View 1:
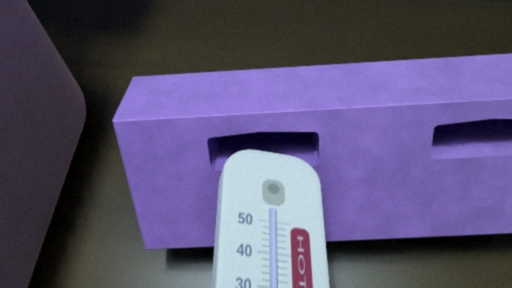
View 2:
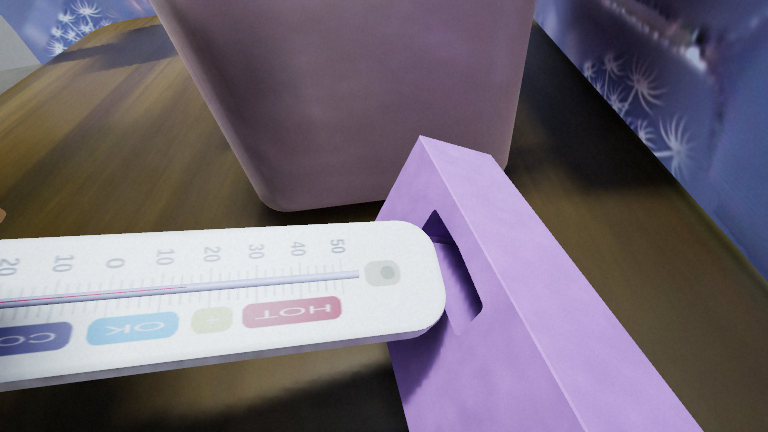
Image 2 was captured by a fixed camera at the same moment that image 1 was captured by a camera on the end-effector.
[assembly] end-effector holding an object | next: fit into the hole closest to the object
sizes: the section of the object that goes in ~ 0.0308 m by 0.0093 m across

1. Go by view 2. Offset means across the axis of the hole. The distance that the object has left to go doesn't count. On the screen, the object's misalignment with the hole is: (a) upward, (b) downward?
(b) downward
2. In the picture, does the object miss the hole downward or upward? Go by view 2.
It misses downward in the picture.
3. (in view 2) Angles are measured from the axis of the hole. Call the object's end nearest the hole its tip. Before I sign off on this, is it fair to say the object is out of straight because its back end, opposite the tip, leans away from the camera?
Yes
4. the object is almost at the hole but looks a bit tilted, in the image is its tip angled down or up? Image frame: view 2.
its tip is angled up.
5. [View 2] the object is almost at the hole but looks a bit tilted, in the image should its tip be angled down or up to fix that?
its tip should be angled down.
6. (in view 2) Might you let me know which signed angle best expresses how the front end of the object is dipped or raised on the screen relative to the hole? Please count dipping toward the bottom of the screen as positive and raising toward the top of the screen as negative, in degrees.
-10°
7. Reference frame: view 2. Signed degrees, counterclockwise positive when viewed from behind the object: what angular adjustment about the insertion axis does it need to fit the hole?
+17
